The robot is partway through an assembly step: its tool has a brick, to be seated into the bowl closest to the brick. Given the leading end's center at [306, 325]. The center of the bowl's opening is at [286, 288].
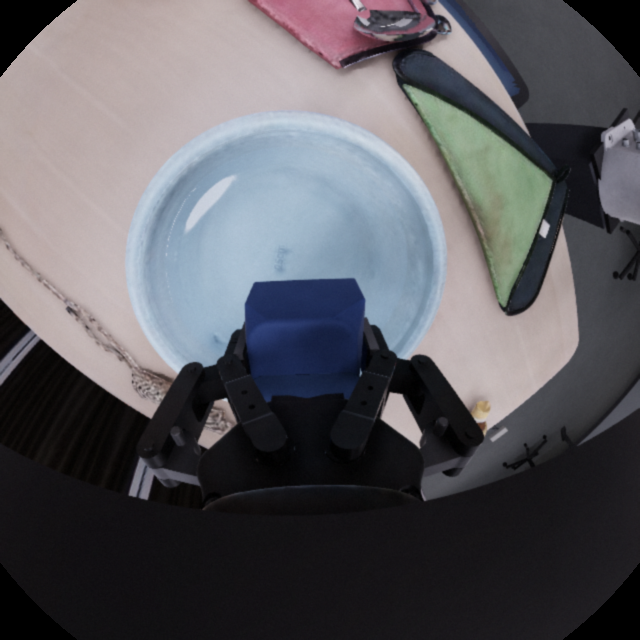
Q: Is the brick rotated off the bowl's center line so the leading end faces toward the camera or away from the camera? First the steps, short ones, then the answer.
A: If it were straight, the brick would be seen about 33° from end-on
It's seen about 30° from end-on
Its back end leans 33 - 30 = 3° toward the camera, so its leading end points away from the camera
=> away
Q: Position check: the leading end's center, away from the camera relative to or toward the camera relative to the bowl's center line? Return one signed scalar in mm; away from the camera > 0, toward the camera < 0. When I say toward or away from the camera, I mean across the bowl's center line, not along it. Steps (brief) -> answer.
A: Leading end at [306, 325], bowl at [286, 288]
Gap along the axis ≈ 36.5 mm
Pushed straight in, it lands at [303, 300]
Its miss has a component of 12.8 px away from the camera
Scale that way ≈ 1.14 px/mm
Offset = 12.8 / 1.14 = 11.2 mm
=> 11.2
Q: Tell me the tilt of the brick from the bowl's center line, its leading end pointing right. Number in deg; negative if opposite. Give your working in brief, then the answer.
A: Leading end at [306, 325]
50 mm back along its center line: [307, 372]
If it were straight, that would be at [312, 375]
The difference has a component of 4.9 px left
At about 1.88 px/mm, that's 4.9 / 1.88 = 2.6 mm
Its back end leans asin(2.6 / 50) = 3° that way, so its leading end points right
=> 3
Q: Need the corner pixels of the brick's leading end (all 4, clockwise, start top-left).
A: [253, 281], [355, 277], [350, 361], [264, 364]
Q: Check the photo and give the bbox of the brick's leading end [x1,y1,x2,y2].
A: [253, 277, 355, 364]
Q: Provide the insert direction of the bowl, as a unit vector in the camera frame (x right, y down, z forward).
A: [-0.11, -0.52, 0.85]
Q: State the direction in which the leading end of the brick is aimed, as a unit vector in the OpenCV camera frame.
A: [-0.06, -0.48, 0.87]
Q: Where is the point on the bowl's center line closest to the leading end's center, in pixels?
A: [286, 312]
